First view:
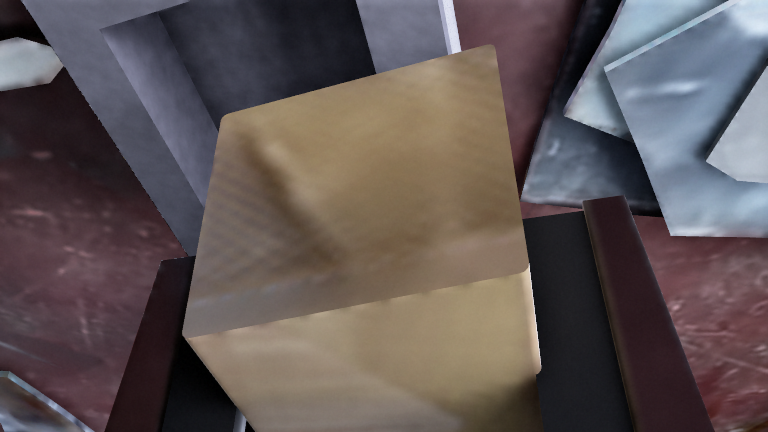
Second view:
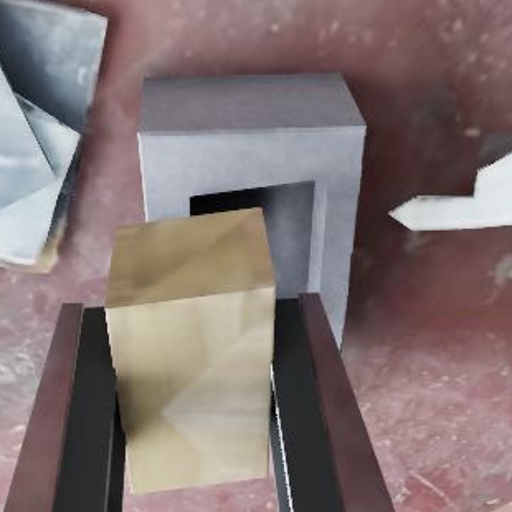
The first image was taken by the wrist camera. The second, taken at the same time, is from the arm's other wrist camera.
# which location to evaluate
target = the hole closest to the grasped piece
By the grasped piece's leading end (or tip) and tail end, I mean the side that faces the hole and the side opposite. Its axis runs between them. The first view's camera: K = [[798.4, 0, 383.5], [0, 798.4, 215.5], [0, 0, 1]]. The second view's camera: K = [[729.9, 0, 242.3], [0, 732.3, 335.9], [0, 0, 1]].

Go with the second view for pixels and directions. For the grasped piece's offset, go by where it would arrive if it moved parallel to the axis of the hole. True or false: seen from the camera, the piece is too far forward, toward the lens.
True
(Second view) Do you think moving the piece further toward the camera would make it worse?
Yes
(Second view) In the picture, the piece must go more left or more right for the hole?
More right
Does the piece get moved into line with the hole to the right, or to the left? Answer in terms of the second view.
right
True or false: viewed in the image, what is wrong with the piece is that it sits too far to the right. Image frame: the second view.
False
